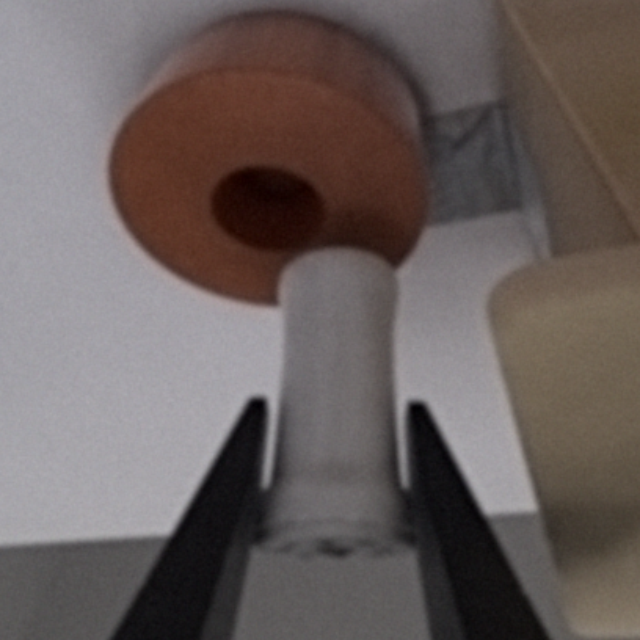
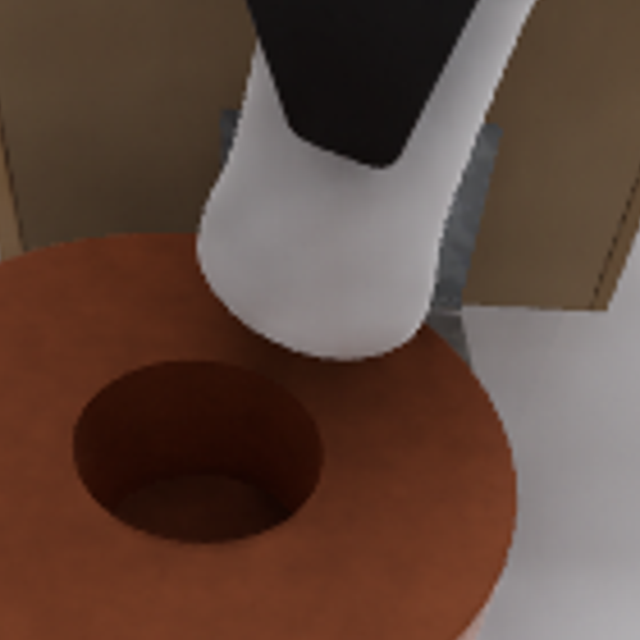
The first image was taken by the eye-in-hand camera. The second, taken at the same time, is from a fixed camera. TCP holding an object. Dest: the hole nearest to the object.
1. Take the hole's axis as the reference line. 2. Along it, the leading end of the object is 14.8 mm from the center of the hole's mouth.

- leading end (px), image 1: (339, 279)
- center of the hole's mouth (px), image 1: (268, 211)
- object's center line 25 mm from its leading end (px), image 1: (337, 378)
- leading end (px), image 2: (313, 280)
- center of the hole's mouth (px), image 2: (201, 446)
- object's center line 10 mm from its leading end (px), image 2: (331, 219)
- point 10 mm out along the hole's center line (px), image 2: (200, 393)
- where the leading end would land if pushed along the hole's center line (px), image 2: (306, 361)
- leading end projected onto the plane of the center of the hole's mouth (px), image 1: (342, 237)
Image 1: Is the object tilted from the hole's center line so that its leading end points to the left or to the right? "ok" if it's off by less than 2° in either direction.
left
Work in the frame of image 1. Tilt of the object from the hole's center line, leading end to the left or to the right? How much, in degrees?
3.1° left
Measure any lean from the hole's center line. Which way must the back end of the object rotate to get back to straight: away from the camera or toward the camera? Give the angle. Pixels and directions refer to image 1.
Toward the camera, 8.3°
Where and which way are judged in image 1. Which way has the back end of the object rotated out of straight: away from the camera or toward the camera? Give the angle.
Away from the camera, 8.3°
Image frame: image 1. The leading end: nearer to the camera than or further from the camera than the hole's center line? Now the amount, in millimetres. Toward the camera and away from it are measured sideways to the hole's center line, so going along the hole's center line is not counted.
6.1 mm further
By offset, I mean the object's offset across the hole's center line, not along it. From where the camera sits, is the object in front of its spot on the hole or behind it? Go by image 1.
behind
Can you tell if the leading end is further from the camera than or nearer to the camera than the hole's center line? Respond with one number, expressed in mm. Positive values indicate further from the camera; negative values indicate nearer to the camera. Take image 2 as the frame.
17.6
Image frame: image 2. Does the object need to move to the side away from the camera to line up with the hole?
No
